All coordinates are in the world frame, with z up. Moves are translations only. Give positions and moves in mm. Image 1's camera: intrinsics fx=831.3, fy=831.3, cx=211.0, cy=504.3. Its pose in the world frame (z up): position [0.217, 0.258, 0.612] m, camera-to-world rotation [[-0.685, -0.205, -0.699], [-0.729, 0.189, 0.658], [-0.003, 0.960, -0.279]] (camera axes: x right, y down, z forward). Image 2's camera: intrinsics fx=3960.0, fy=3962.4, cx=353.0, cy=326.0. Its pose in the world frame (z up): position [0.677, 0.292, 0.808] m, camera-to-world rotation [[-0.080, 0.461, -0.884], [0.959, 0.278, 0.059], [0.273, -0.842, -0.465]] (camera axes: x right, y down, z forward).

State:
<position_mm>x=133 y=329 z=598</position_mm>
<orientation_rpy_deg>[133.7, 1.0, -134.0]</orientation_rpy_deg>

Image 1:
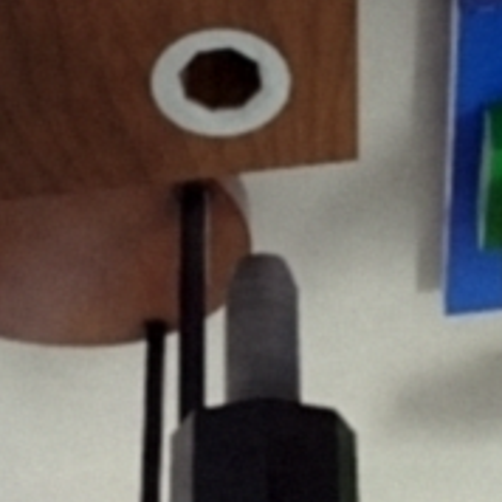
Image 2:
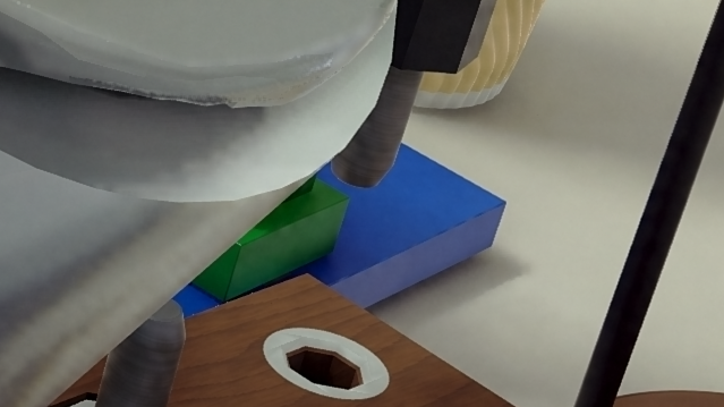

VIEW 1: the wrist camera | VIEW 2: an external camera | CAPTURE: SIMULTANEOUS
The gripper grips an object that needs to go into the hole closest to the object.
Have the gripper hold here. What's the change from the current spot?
x=0 y=0 z=0

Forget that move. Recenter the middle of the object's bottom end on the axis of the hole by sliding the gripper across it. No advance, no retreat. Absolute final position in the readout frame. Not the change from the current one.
x=136 y=333 z=598
